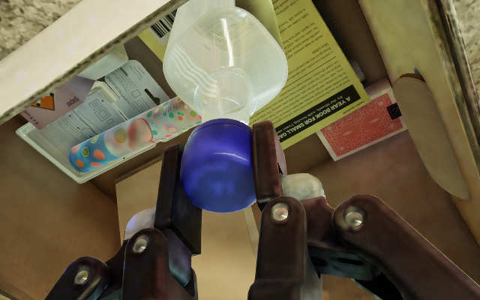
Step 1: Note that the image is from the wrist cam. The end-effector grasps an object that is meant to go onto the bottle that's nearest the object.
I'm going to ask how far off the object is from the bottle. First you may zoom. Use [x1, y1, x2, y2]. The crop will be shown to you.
[130, 0, 380, 250]
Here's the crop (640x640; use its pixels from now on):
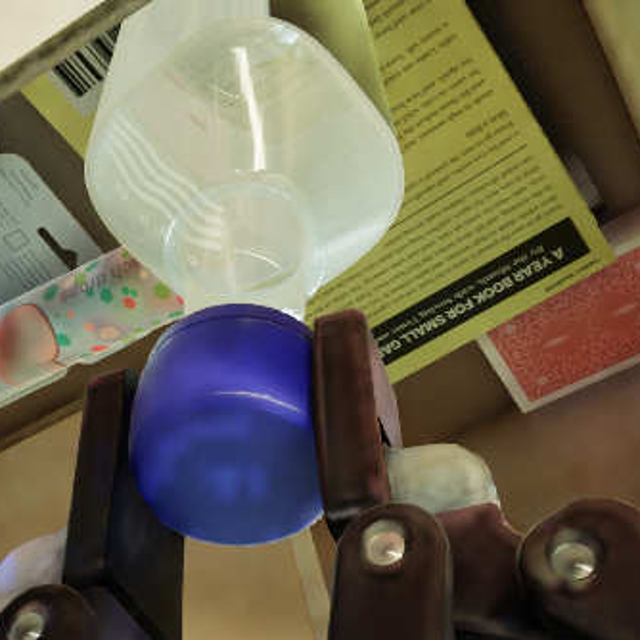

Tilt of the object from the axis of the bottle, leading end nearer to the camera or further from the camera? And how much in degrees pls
Further, 1°

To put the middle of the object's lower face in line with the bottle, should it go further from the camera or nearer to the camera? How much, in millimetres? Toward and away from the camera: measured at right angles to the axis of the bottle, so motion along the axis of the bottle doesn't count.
Further, 13.7 mm

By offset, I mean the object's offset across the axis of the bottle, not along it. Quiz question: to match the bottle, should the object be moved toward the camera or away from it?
Away from it
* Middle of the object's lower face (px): (241, 378)
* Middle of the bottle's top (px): (244, 311)
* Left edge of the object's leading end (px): (146, 375)
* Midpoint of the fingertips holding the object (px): (243, 380)
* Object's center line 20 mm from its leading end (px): (236, 470)
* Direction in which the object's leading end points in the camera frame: [0.00, -0.63, 0.78]
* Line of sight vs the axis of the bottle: 36°
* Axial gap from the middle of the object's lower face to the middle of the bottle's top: 36.2 mm
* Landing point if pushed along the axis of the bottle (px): (243, 249)
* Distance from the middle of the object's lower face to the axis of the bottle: 13.7 mm
